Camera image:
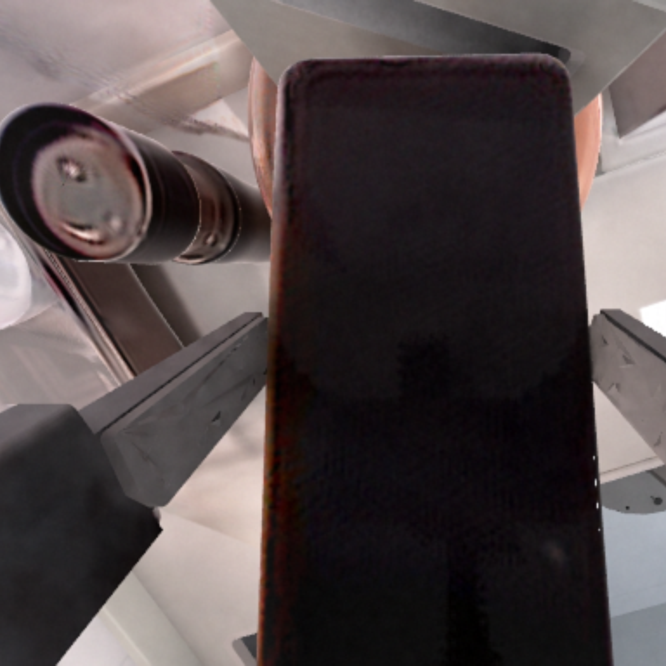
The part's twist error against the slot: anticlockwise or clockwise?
The twist error is anticlockwise.
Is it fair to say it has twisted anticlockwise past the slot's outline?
Yes
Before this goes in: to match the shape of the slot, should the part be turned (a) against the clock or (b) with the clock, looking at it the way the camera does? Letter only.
b
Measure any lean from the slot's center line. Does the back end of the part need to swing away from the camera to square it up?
Yes
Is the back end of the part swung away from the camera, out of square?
No
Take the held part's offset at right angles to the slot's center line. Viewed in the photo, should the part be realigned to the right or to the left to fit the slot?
Left
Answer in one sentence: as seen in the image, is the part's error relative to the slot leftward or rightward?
Its error is rightward.
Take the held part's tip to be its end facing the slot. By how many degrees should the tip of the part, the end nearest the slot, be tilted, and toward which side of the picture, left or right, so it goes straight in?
10° to the right
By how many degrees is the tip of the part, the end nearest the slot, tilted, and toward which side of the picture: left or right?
10° to the left
